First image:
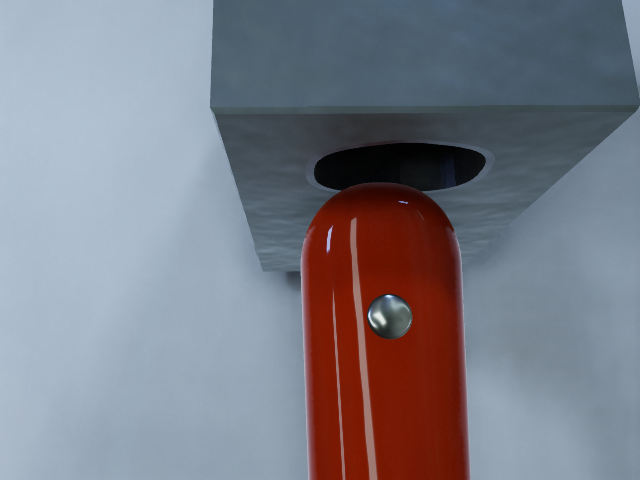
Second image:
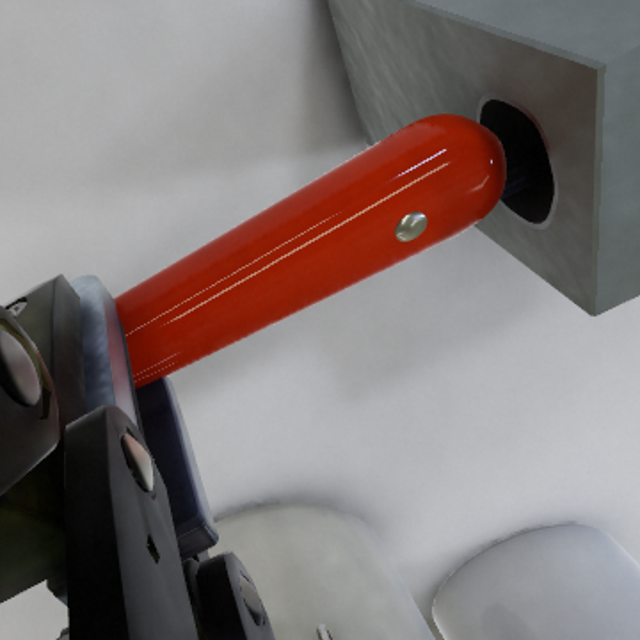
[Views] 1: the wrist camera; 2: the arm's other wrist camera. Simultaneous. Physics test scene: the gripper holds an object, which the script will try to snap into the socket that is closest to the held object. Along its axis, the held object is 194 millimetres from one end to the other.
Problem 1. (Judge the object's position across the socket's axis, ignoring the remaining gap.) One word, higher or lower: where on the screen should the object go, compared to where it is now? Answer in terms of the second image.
lower
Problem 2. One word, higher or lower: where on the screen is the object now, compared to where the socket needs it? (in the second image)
higher
